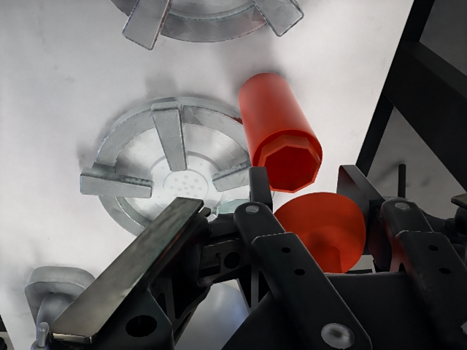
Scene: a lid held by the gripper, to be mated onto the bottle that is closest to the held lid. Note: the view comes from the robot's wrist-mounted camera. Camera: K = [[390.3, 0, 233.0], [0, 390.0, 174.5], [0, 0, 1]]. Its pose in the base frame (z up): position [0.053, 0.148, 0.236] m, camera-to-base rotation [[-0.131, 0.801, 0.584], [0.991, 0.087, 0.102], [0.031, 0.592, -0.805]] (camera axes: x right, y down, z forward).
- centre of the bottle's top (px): x=289, y=169
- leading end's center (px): x=314, y=228
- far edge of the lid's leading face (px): x=322, y=259
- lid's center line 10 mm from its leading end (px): x=319, y=249
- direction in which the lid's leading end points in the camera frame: [-0.03, -0.60, 0.80]
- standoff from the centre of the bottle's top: 45.1 mm
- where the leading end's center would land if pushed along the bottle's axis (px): x=294, y=159
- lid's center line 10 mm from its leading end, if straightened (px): x=320, y=248

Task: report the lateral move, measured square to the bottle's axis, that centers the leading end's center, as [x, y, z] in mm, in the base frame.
[5.8, -1.2, 0.0]

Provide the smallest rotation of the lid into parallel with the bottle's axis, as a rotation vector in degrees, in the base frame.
[0, -1, 0]

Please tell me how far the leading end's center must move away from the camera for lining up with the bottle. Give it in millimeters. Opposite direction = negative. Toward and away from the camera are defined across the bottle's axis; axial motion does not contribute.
4.8

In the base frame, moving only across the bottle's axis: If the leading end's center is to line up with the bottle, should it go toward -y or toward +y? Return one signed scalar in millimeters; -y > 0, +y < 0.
1.2

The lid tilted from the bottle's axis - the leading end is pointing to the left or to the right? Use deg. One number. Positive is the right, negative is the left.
0.4

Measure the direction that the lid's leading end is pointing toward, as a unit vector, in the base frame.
[-0.02, 0.00, -1.00]
